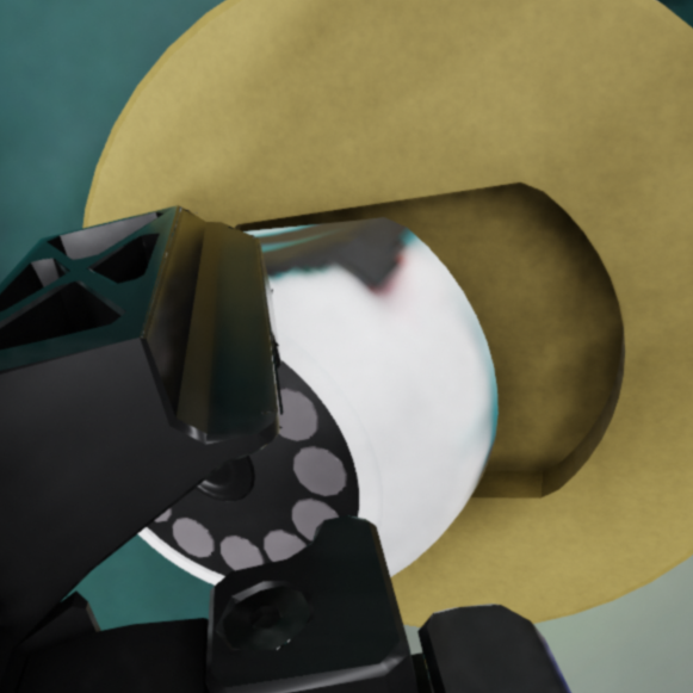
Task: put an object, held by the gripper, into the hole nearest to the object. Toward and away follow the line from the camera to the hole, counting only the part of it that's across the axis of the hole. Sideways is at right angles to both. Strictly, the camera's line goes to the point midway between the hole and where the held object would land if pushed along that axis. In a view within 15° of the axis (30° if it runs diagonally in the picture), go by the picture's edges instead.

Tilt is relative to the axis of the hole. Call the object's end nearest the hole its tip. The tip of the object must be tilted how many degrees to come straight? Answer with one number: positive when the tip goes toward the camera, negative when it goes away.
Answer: -6°
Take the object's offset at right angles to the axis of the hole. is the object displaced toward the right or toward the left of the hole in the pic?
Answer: toward the left
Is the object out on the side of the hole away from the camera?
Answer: Yes
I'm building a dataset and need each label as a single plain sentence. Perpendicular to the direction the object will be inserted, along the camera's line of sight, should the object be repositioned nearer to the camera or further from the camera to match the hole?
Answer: It should be repositioned nearer to the camera.
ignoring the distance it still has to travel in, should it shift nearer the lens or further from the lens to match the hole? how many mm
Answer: nearer the lens, 10.2 mm
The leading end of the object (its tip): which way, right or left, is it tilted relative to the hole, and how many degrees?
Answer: Right, 6°
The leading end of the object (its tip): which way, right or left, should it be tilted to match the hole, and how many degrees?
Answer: Left, 6°
